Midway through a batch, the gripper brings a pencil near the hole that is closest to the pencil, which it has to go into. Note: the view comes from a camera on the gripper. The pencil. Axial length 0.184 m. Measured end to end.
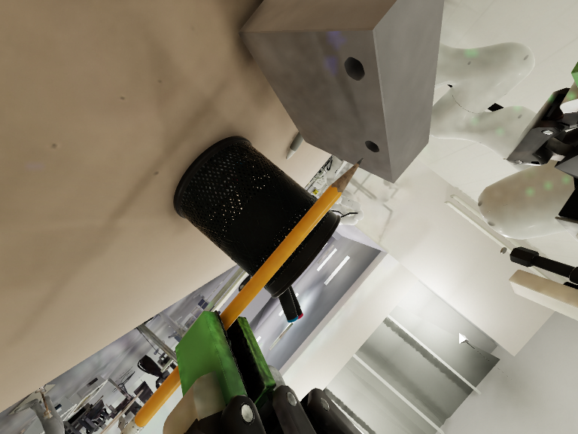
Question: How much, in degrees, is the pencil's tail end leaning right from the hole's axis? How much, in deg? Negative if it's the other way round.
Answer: -0.2
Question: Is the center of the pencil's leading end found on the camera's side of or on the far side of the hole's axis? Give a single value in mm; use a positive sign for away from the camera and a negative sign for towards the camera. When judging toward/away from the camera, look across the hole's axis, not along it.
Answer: 2.7
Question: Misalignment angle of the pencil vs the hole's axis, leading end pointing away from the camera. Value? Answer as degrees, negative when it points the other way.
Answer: 0.4
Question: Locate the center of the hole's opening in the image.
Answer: [372, 146]
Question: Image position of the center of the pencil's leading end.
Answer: [362, 158]
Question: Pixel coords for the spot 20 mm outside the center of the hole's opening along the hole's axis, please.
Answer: [344, 179]
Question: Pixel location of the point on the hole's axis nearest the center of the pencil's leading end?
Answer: [364, 156]
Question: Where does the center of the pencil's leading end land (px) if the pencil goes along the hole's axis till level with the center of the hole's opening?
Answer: [370, 149]
